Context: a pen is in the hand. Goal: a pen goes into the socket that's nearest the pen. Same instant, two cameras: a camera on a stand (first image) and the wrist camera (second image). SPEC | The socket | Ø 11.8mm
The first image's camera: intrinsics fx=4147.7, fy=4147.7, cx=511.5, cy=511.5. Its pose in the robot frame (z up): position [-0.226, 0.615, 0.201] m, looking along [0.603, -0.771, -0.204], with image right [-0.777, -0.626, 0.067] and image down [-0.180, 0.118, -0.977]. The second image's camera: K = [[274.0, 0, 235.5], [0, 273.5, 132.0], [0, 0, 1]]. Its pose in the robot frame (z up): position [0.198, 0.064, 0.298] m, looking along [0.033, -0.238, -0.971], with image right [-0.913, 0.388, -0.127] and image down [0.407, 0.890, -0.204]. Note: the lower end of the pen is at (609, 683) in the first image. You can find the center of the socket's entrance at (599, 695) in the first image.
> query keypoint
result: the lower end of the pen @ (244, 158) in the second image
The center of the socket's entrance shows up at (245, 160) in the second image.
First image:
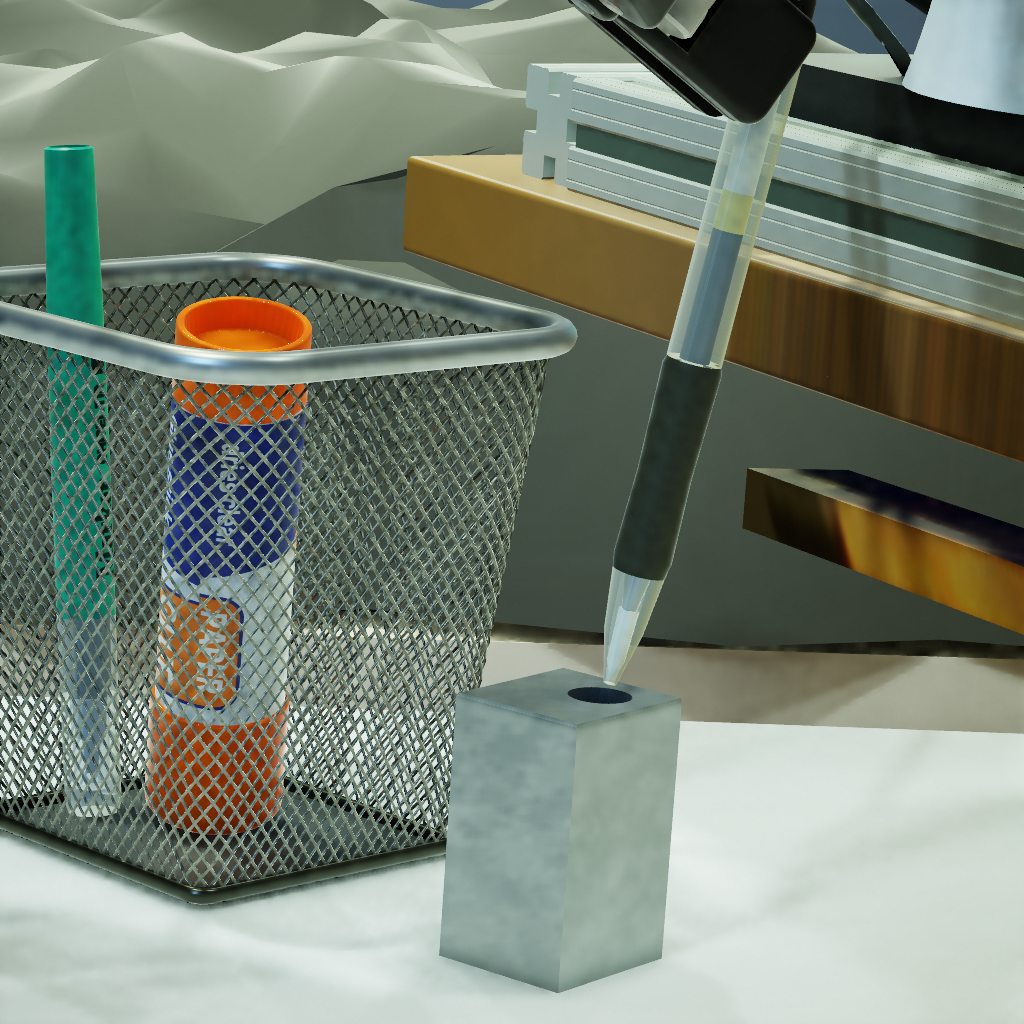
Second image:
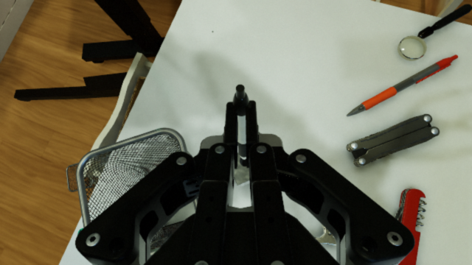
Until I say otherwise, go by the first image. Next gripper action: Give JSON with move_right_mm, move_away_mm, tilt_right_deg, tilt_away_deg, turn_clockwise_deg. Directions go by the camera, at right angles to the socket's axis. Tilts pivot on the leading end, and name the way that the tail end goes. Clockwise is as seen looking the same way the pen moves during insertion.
{"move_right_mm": -1.6, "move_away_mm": -1.8, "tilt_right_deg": -10, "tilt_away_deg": -1, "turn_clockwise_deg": 0}
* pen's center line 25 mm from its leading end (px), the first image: (643, 553)
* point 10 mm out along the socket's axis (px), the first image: (603, 642)
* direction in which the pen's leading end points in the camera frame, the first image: [-0.24, 0.95, 0.20]
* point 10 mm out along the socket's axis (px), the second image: (244, 159)
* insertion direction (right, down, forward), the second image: [0.13, 0.20, 0.97]
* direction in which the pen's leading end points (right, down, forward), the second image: [0.04, 0.36, 0.93]
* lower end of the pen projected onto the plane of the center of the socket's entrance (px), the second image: (244, 158)
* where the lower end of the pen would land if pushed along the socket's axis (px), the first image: (609, 693)
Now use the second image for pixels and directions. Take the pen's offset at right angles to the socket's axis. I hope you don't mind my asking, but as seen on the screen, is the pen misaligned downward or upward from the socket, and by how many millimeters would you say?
Upward, 2.3 mm
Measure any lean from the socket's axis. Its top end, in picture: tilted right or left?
right
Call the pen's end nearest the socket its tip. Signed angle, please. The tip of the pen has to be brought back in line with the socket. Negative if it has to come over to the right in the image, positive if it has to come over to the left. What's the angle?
-5°
